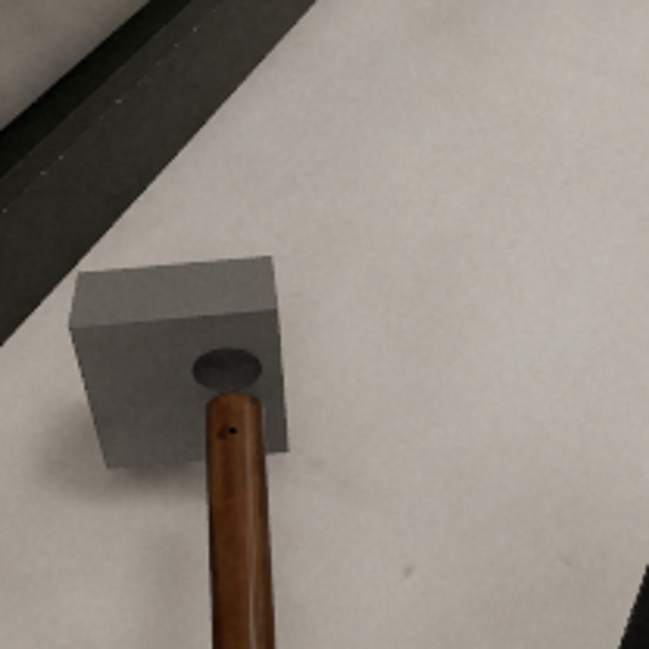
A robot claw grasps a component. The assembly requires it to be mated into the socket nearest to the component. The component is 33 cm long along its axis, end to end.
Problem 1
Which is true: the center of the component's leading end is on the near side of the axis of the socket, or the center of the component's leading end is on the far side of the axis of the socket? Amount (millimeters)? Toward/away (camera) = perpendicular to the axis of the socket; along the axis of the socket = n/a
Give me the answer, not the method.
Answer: 7 mm to the near side

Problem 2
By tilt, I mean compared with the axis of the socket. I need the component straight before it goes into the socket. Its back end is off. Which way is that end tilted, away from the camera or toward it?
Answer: Away from the camera.

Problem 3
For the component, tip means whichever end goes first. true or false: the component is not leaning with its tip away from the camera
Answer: true
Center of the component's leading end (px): (234, 402)
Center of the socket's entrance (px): (226, 370)
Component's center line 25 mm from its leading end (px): (236, 473)
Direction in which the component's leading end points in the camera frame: [-0.07, -0.73, 0.68]
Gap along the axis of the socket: 22 mm
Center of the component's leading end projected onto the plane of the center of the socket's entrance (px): (231, 352)
